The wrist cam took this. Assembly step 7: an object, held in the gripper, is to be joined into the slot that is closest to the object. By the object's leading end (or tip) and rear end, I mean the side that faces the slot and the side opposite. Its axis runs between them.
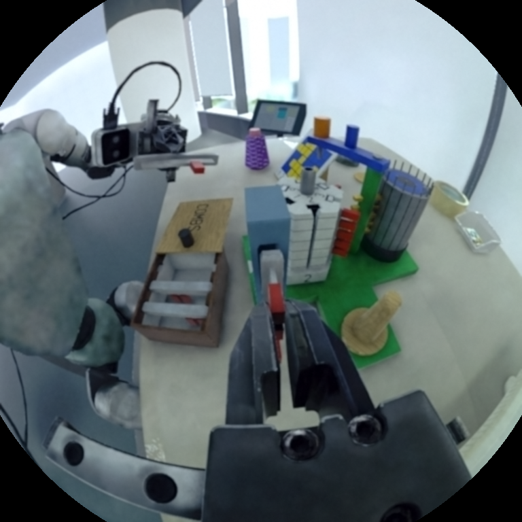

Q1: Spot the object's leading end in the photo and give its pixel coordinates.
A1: (271, 301)
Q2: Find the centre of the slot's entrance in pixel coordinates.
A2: (270, 287)
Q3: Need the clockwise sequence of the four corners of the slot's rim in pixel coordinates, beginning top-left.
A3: (257, 245), (280, 242), (278, 312), (263, 314)
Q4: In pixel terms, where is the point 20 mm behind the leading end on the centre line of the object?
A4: (274, 326)
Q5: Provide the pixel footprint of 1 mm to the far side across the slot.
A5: 0.8
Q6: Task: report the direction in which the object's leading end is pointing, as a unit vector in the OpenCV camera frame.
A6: [-0.05, -0.58, 0.81]
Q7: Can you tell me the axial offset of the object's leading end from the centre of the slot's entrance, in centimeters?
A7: 1.07
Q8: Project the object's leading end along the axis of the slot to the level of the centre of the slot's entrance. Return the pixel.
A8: (269, 288)
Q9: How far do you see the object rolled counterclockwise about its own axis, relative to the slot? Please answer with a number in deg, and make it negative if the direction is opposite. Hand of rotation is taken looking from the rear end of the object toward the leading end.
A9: -1
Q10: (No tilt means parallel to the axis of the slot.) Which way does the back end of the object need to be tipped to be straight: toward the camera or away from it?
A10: The back end needs to be tipped away from the camera.
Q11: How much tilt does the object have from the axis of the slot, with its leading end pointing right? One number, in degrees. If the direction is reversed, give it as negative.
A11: 0
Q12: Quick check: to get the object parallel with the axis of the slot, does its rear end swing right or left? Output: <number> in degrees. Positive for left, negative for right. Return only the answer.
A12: 0
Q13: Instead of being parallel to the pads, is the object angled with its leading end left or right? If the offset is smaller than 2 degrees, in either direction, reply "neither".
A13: neither
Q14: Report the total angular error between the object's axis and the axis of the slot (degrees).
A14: 14
